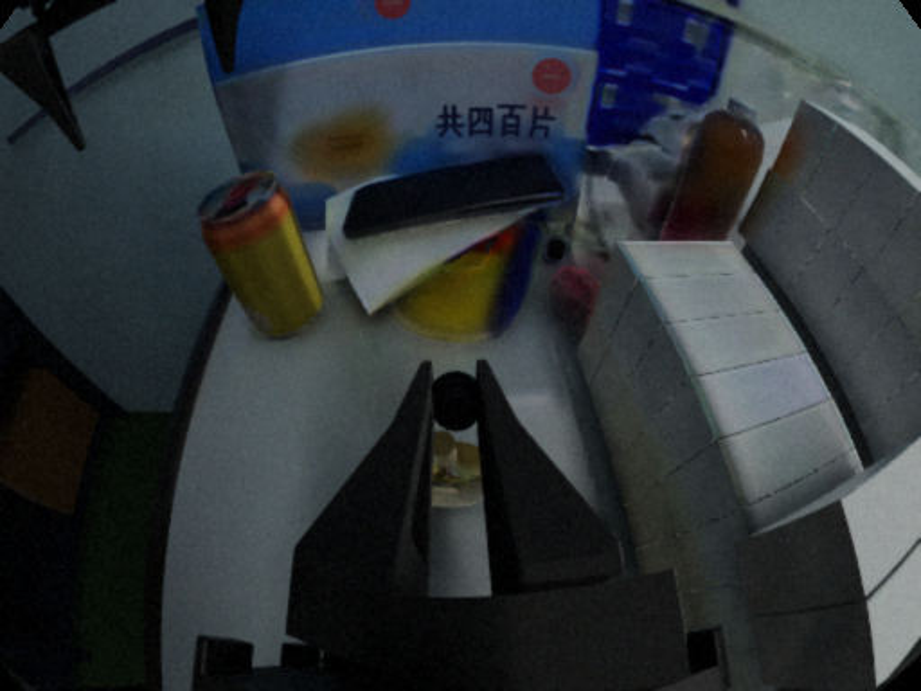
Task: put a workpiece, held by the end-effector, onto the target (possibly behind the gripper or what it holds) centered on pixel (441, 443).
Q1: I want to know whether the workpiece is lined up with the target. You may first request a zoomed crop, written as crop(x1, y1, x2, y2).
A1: crop(360, 300, 540, 480)
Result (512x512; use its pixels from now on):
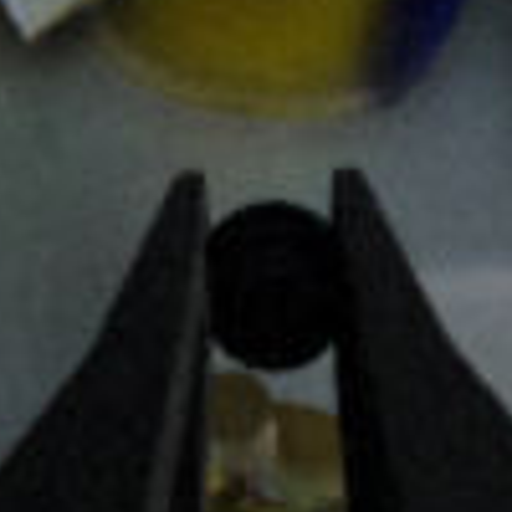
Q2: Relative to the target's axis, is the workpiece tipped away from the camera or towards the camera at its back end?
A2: away
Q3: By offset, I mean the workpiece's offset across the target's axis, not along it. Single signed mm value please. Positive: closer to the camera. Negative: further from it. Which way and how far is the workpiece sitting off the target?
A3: 2.5
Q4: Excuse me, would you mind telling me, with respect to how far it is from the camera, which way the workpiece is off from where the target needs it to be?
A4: Too near the camera
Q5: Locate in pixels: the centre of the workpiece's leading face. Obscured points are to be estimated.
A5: [275, 323]
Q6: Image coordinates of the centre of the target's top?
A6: [231, 406]
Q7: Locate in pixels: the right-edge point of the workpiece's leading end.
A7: [338, 317]
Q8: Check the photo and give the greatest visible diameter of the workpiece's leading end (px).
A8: 129
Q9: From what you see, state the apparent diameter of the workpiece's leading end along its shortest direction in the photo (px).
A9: 99
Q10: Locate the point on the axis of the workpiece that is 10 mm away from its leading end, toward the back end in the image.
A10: [273, 267]
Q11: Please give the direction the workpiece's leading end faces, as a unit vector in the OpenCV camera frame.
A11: [0.01, 0.75, 0.66]
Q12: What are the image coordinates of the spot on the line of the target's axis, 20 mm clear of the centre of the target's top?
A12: [221, 347]
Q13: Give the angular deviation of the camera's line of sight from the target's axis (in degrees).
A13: 22
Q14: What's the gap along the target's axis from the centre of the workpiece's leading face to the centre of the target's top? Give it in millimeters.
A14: 30.3 mm
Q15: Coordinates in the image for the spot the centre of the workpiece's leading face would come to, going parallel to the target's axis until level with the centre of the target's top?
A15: [280, 416]
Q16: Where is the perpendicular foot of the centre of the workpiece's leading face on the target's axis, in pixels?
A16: [215, 311]
